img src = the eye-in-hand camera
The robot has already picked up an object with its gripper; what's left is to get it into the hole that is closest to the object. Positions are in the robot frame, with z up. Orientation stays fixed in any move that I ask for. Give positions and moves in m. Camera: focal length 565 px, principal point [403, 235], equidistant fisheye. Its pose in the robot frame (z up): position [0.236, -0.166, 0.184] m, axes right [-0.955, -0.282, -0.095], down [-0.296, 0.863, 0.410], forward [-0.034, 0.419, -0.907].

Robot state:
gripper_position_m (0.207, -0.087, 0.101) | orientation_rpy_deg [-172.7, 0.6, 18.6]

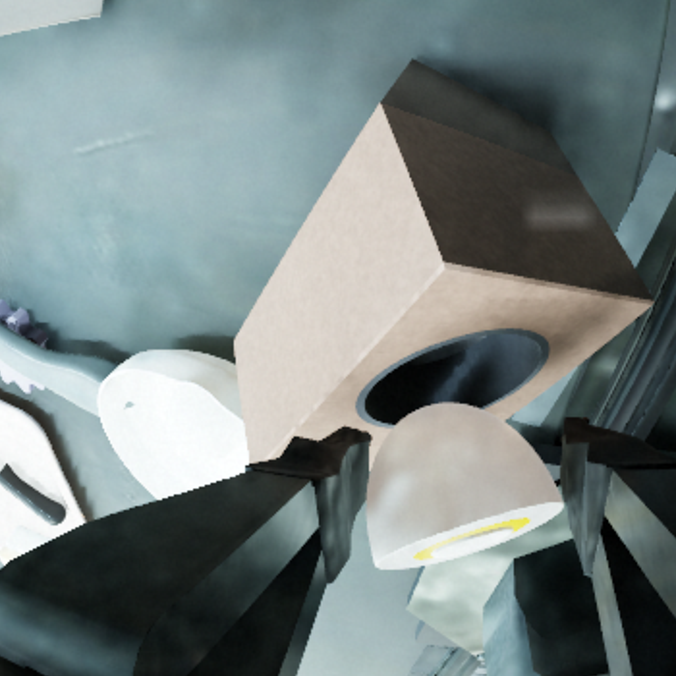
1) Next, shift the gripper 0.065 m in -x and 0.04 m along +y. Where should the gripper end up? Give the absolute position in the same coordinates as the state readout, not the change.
(0.142, -0.047, 0.101)

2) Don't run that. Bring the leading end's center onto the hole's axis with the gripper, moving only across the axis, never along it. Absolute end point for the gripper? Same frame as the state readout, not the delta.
(0.201, -0.091, 0.099)
